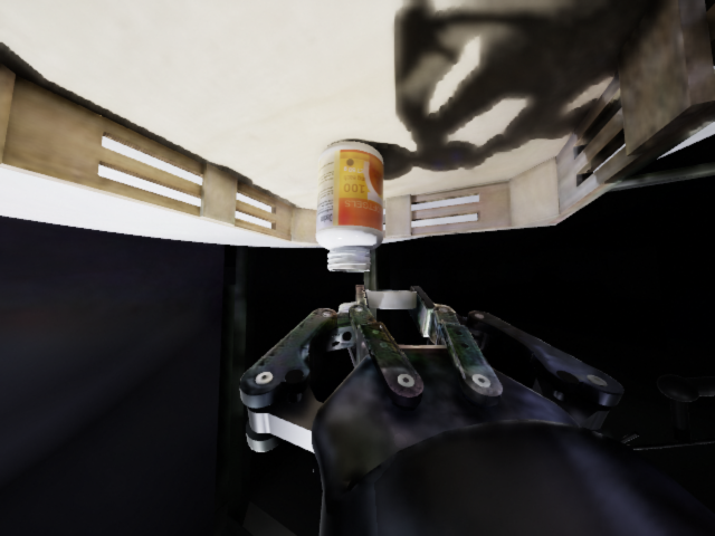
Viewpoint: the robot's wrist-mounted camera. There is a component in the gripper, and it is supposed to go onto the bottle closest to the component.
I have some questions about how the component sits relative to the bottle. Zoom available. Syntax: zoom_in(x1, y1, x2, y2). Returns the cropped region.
zoom_in(280, 140, 530, 390)
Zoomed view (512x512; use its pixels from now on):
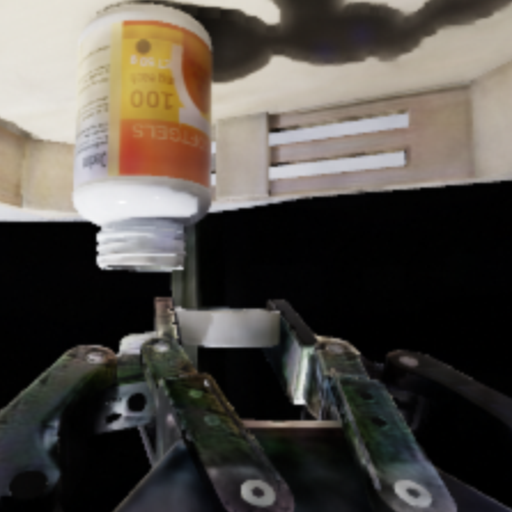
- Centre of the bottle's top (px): (141, 267)
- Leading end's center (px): (223, 309)
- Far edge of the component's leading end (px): (219, 307)
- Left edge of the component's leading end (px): (169, 308)
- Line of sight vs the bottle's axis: 86 deg
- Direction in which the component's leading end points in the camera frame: [0.02, -1.00, 0.07]
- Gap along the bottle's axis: 16 mm
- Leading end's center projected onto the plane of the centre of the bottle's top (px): (223, 266)
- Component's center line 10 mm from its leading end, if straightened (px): (223, 337)
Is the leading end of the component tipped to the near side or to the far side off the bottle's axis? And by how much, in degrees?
Near side, 1 deg
